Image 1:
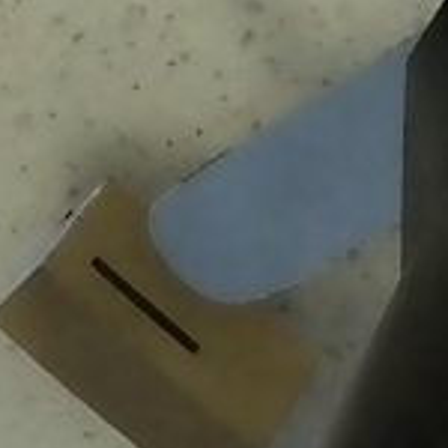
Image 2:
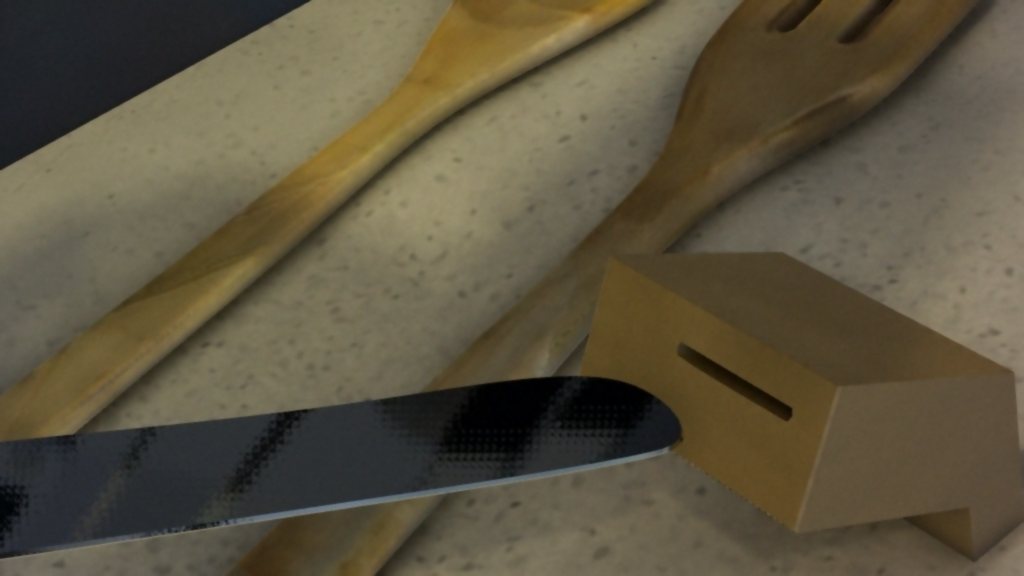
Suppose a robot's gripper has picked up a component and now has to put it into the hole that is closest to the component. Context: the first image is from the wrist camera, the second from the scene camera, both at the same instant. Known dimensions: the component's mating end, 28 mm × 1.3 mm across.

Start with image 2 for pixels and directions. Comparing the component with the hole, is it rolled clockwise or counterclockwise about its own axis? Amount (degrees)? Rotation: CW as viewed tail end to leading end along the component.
4° clockwise
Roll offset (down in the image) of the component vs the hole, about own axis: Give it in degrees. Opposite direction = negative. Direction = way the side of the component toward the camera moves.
4
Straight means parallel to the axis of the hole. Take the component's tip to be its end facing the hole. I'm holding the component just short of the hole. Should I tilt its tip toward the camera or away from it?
Away from the camera.
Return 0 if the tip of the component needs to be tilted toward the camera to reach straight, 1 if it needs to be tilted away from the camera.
1
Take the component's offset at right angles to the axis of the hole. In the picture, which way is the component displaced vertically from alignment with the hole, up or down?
Down
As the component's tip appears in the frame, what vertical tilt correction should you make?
Tip tilted down
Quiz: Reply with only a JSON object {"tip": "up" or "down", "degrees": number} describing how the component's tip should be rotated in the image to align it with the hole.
{"tip": "down", "degrees": 4}
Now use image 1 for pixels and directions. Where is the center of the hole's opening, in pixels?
[145, 306]
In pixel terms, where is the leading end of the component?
[174, 271]
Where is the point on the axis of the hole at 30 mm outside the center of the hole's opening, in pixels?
[195, 269]
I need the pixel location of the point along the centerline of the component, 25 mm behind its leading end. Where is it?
[233, 233]
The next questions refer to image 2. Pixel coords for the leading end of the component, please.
[665, 405]
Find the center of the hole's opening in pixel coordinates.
[732, 381]
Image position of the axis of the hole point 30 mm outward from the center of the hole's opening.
[608, 390]
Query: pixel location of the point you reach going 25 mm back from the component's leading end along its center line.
[546, 425]
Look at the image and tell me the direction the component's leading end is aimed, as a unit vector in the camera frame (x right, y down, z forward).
[0.82, -0.10, 0.56]
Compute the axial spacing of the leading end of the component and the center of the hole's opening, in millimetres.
16.9
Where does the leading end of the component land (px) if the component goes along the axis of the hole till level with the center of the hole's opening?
[734, 399]
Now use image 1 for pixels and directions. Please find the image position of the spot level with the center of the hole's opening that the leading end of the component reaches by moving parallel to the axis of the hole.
[147, 292]
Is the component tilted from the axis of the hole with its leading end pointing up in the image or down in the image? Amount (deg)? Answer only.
5° down
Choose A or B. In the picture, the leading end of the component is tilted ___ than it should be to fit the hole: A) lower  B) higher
A
